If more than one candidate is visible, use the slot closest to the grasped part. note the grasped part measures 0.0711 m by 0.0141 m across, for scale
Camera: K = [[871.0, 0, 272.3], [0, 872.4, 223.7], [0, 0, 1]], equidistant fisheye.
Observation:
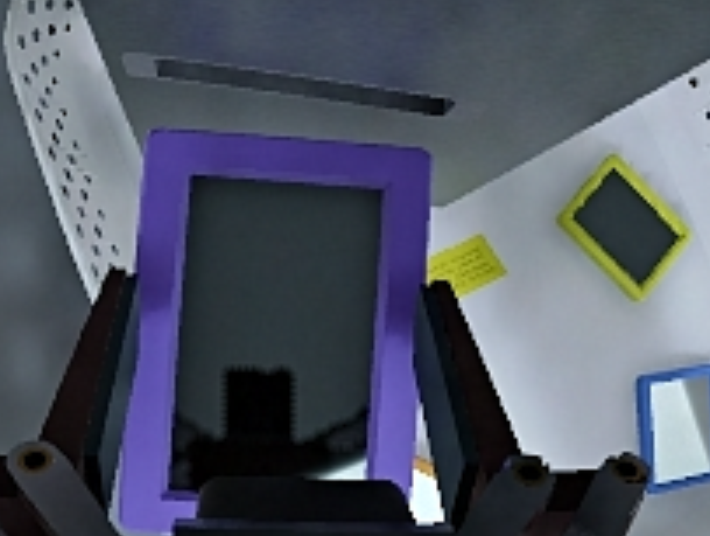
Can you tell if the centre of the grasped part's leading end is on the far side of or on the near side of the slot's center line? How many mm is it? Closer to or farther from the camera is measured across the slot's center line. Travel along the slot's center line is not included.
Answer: Unclear from this view: somewhere between 0 mm and 13 mm to the far side. I'd look again from closer, or from another side.
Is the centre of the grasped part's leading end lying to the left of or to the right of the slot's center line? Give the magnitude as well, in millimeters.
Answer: Left, 2 mm
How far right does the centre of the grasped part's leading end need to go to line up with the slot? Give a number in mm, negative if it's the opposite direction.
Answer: 2
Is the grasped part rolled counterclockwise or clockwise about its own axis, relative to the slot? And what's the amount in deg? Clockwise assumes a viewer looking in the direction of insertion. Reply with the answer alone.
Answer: Counterclockwise, 2°
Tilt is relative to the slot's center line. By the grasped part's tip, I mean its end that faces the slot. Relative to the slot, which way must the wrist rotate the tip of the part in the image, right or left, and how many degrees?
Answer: Right, 3 degrees
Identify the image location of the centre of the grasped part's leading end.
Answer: [289, 140]
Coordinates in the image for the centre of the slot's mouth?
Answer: [305, 87]
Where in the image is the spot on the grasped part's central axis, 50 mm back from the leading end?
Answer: [276, 342]
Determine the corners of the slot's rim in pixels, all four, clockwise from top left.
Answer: [153, 57], [459, 101], [442, 117], [157, 76]
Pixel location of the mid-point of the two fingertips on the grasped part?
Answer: [277, 295]
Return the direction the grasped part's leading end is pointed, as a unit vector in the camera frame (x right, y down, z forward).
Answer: [0.07, -0.99, 0.11]
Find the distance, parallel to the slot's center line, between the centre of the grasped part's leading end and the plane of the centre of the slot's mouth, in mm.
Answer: 12 mm
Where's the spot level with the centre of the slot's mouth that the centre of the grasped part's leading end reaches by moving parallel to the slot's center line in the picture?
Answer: [295, 95]
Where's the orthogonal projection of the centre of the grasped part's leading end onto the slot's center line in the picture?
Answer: [299, 133]
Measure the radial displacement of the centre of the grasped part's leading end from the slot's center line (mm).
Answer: 9 mm
